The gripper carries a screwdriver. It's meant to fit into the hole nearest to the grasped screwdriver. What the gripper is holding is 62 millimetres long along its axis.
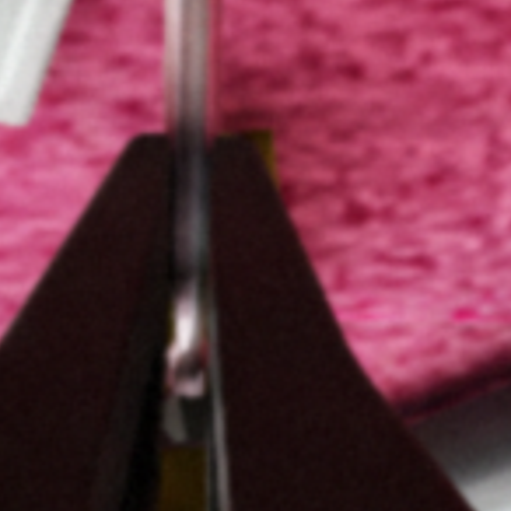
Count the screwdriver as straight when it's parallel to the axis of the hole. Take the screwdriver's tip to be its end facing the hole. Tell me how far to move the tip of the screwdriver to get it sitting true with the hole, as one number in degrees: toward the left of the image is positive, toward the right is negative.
-10°

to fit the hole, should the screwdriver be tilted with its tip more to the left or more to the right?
right

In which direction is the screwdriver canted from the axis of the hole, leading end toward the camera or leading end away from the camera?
toward

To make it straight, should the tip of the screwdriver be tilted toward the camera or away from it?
The tip should be tilted 13° away from the camera.

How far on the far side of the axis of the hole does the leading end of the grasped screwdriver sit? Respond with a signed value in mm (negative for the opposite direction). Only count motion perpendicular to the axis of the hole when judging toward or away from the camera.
+0.4

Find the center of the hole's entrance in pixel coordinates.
(191, 413)

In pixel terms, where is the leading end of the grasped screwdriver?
(189, 384)

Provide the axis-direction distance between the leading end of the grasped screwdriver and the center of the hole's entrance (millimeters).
3.2 mm

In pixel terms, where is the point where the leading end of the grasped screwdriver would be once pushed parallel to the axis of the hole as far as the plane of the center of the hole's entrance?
(194, 408)
